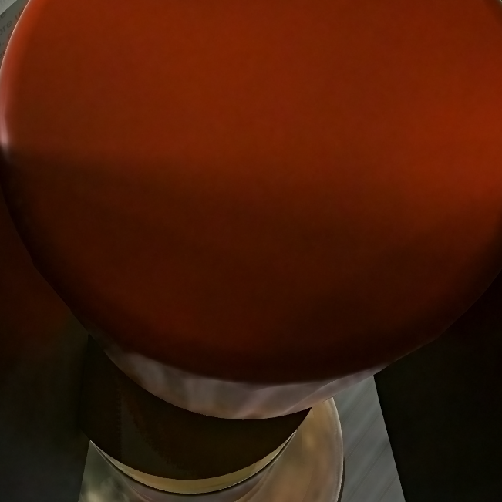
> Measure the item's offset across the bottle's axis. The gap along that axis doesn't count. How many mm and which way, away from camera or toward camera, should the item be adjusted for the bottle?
5 mm toward the camera.

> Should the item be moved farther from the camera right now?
No

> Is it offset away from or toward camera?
Away

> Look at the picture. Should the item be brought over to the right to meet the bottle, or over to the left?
left

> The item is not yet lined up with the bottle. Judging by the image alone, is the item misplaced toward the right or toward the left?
Toward the right

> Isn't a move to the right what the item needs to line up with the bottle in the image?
No

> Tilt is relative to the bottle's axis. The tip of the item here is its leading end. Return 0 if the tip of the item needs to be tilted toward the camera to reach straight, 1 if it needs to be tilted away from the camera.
0

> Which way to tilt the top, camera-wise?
Away from the camera.

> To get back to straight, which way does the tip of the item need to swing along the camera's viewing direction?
Toward the camera
